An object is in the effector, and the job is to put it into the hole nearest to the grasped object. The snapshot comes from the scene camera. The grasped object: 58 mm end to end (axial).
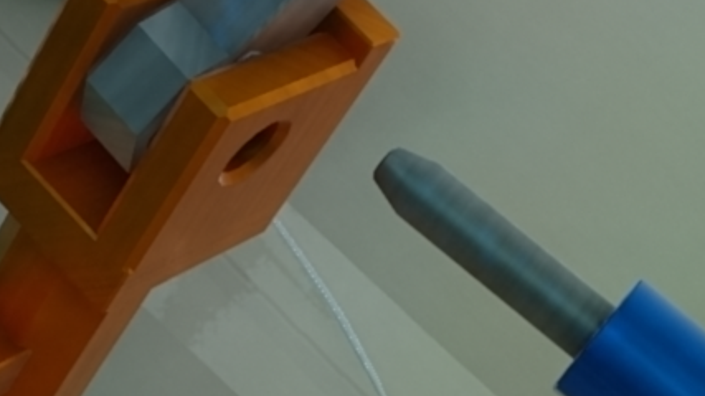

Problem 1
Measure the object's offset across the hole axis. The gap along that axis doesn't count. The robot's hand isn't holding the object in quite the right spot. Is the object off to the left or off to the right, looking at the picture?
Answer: It's off to the right.
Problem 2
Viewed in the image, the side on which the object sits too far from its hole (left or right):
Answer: Right
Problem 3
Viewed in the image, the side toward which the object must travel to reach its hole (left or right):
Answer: Left
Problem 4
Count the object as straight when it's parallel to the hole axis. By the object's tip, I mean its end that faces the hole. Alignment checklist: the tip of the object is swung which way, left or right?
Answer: left
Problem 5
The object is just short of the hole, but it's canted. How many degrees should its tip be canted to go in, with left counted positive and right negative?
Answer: -7°
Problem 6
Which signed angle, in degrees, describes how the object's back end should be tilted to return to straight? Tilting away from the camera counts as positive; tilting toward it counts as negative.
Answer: -4°
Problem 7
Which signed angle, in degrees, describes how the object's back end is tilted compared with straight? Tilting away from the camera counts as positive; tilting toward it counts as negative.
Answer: +4°
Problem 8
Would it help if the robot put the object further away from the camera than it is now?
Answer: No
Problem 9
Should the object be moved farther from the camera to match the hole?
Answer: No
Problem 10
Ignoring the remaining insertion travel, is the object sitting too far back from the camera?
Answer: Yes.
